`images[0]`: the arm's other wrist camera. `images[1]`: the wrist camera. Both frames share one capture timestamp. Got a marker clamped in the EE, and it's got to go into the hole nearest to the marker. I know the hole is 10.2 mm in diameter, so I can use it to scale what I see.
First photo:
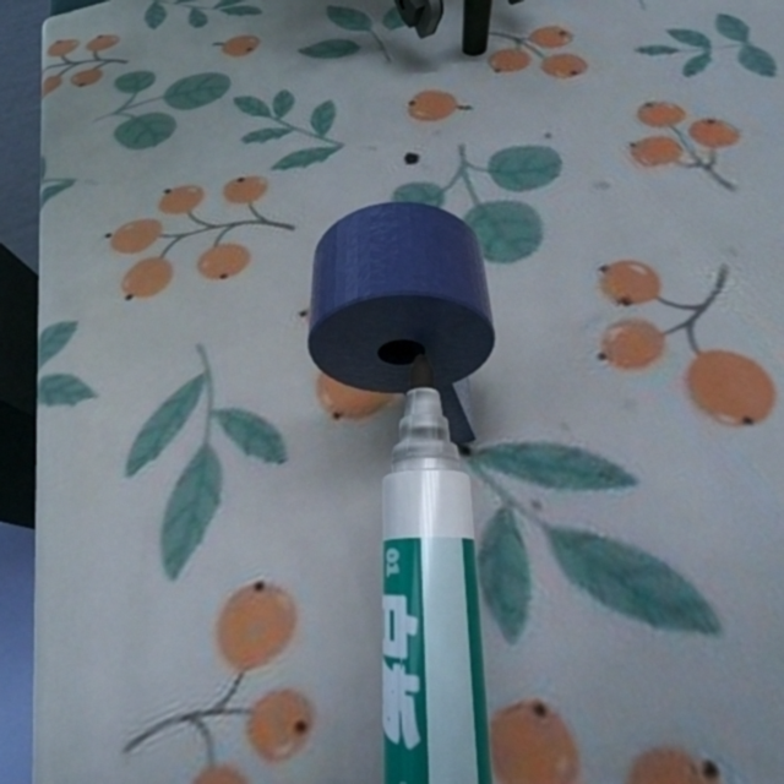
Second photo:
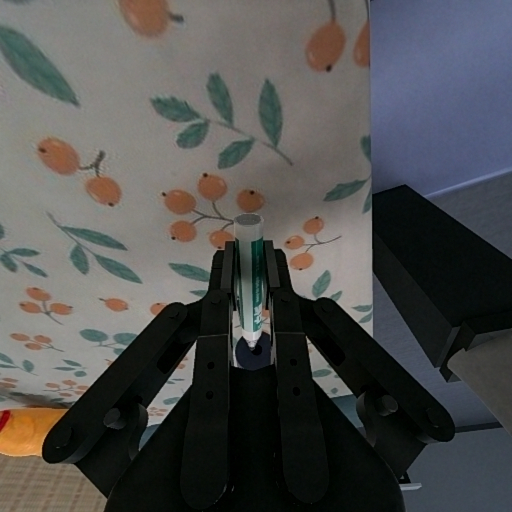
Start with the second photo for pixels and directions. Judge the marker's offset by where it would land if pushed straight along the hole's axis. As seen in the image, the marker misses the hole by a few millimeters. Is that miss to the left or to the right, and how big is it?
To the left, 4 mm
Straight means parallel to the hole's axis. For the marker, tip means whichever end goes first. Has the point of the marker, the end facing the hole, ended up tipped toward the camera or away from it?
Toward the camera
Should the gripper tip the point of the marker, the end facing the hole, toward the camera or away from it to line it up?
Away from it
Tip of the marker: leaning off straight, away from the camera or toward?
Toward
